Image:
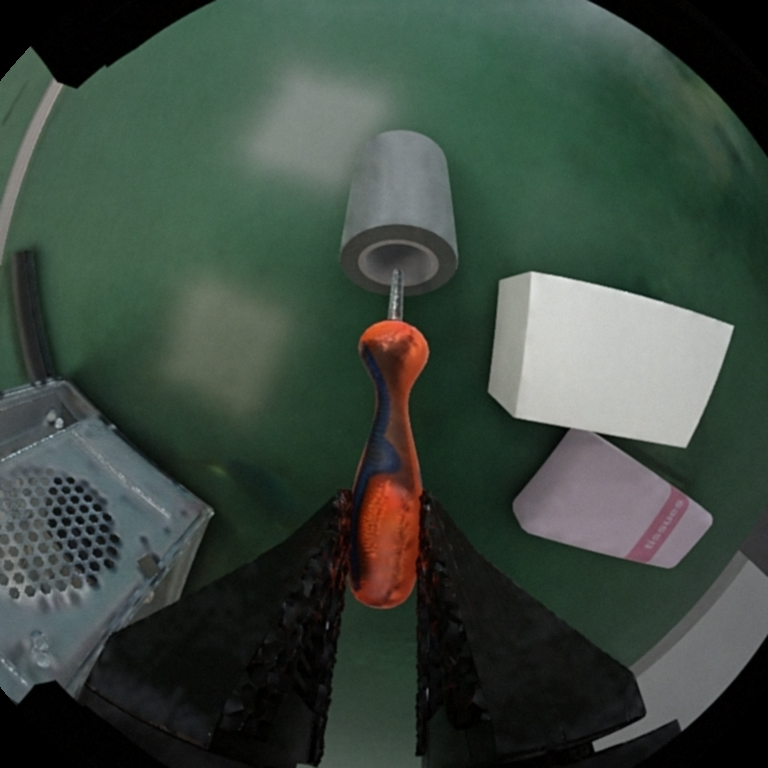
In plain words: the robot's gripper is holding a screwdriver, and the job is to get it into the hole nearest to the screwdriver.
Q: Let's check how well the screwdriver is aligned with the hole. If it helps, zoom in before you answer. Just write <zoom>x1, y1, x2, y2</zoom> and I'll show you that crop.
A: <zoom>230, 170, 570, 510</zoom>
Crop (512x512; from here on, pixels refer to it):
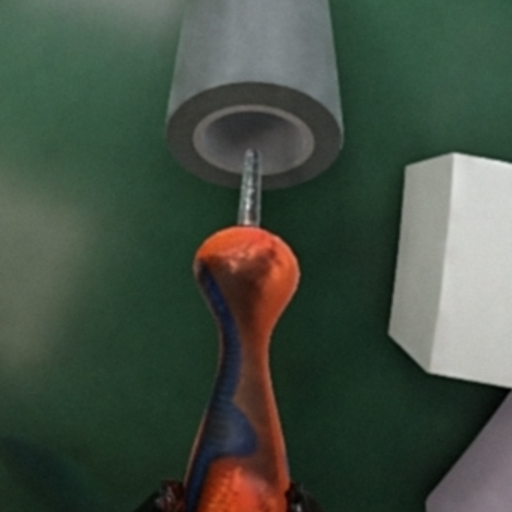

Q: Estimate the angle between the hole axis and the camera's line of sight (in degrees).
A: 51°

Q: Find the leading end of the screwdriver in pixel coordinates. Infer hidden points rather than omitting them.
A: (253,151)

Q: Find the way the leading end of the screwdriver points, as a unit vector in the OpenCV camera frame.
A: [0.05, -1.00, 0.06]

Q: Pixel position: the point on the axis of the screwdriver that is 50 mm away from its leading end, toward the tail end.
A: (240,404)

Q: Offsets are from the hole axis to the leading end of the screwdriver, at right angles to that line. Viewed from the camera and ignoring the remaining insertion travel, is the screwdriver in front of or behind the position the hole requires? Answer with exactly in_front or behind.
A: in_front

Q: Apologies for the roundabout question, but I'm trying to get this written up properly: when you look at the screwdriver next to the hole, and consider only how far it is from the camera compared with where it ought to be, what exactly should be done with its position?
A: Move it farther from the camera

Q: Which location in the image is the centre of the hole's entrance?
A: (253,142)

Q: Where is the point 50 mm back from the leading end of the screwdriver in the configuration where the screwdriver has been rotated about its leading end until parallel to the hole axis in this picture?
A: (244,402)

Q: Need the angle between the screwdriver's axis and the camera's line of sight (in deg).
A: 67°

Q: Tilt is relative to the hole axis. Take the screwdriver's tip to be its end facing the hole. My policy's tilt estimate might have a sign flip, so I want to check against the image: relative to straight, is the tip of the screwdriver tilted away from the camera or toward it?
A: The tip is tilted toward the camera.

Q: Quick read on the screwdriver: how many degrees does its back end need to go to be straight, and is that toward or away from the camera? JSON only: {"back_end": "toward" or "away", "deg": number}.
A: {"back_end": "toward", "deg": 15}

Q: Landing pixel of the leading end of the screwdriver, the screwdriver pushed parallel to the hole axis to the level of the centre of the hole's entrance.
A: (253,135)

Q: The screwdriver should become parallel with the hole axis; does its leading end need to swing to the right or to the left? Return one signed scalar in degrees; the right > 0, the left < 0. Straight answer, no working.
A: -1

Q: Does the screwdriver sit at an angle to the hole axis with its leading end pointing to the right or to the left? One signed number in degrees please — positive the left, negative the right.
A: -1

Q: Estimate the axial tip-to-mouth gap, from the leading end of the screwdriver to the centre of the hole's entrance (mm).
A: 4.3 mm
